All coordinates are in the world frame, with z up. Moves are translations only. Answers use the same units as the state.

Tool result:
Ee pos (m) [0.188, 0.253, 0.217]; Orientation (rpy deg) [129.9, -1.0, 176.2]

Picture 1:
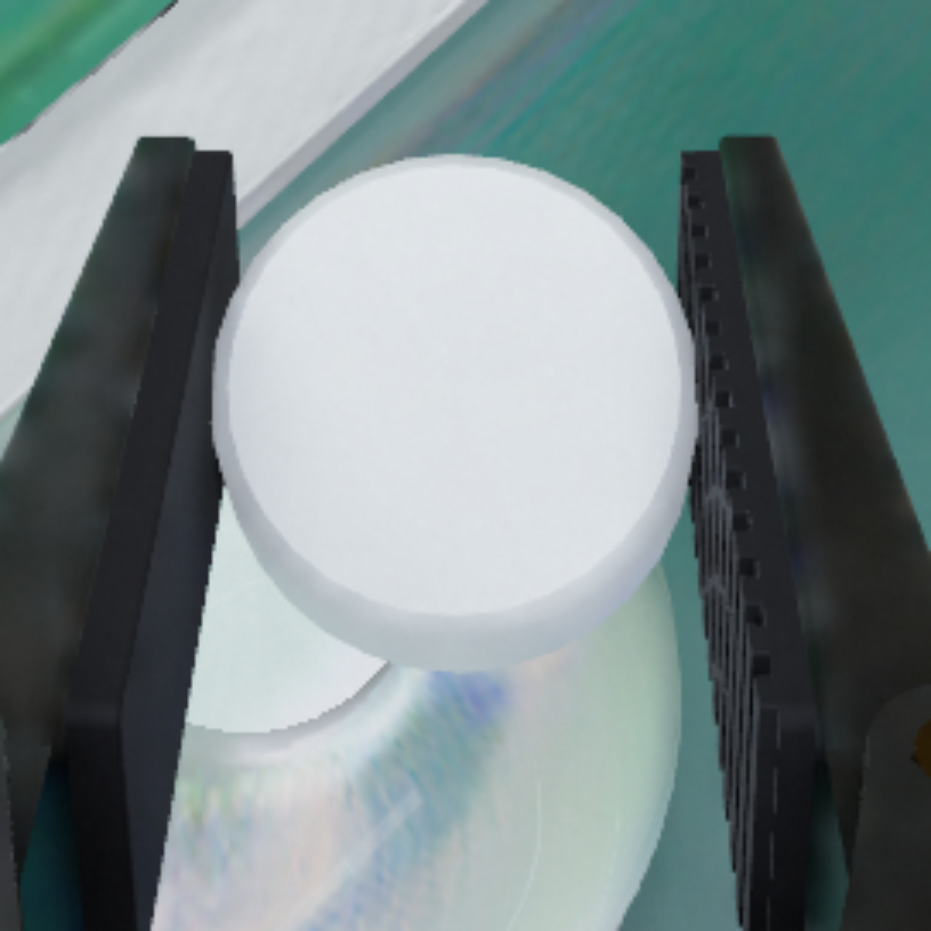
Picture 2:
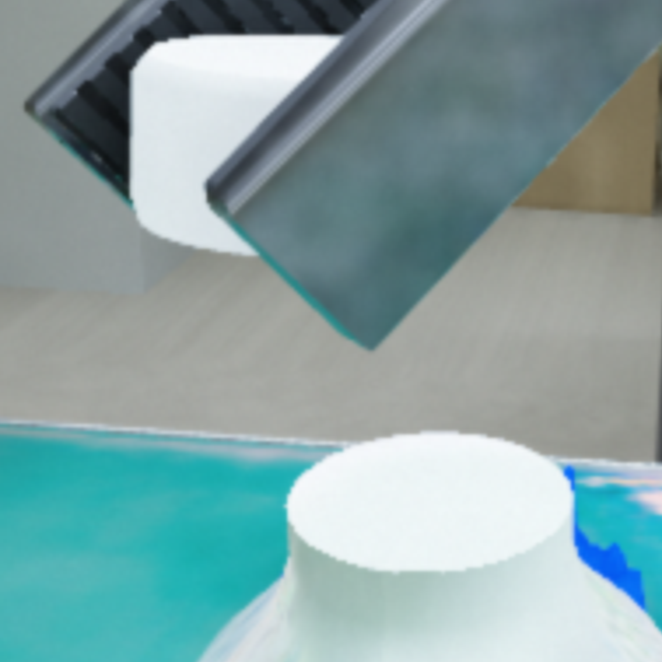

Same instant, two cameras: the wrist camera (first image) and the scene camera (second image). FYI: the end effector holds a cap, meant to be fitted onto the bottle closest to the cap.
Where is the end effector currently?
[0.188, 0.253, 0.217]
